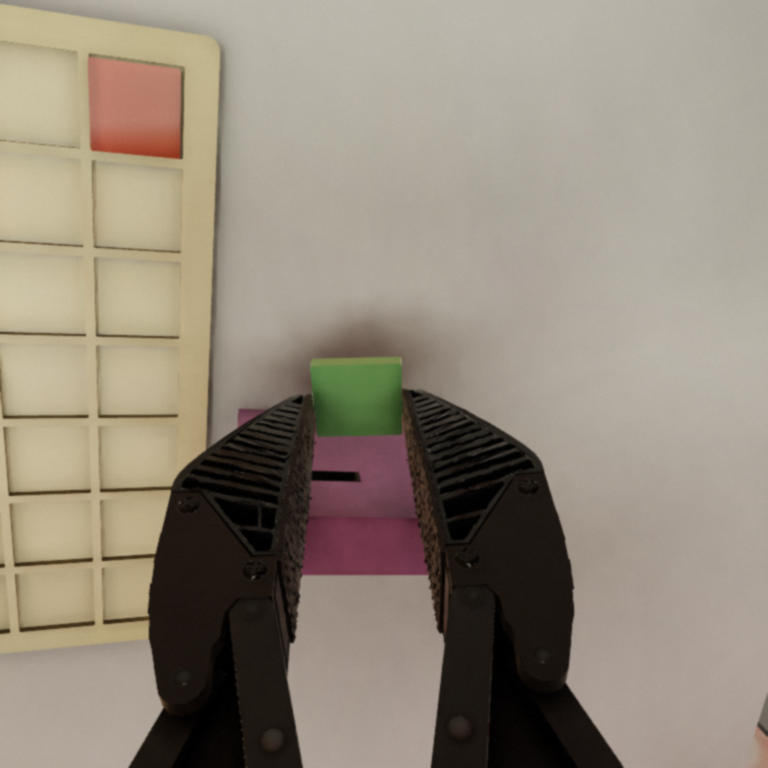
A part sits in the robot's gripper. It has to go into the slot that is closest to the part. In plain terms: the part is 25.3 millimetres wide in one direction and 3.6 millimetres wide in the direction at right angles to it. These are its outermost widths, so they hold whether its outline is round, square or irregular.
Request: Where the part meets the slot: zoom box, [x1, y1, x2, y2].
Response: [190, 270, 510, 590]
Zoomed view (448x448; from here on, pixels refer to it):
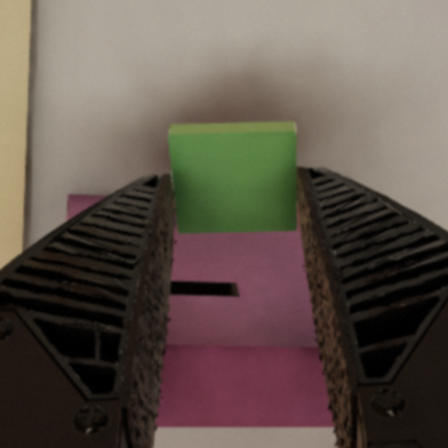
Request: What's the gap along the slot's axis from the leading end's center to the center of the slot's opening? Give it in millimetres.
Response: 17 mm
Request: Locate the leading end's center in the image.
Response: [237, 227]
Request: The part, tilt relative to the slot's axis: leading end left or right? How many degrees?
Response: right, 8°
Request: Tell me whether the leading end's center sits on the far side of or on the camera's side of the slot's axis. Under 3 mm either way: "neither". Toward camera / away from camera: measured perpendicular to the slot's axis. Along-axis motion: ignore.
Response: neither
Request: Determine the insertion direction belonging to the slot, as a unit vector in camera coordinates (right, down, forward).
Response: [-0.12, 0.93, 0.35]
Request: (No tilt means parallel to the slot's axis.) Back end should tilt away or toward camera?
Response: away
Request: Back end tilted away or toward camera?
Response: toward
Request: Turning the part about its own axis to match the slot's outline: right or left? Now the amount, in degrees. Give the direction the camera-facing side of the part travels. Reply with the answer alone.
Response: right, 8°
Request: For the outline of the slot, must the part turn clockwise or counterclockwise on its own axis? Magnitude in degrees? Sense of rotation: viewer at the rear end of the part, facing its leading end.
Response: counterclockwise, 8°
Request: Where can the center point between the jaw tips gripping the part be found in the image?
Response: [234, 185]
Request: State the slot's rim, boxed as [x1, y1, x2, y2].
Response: [107, 279, 234, 296]
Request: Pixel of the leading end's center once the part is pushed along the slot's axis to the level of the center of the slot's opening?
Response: [228, 298]
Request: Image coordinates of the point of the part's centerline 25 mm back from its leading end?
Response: [232, 128]
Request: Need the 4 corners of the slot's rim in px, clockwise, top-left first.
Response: [107, 279], [231, 283], [234, 296], [108, 292]
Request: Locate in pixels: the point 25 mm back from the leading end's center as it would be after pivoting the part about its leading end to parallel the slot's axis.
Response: [251, 116]
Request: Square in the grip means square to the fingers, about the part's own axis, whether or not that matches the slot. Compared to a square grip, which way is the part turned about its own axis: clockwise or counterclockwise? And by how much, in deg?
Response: clockwise, 2°
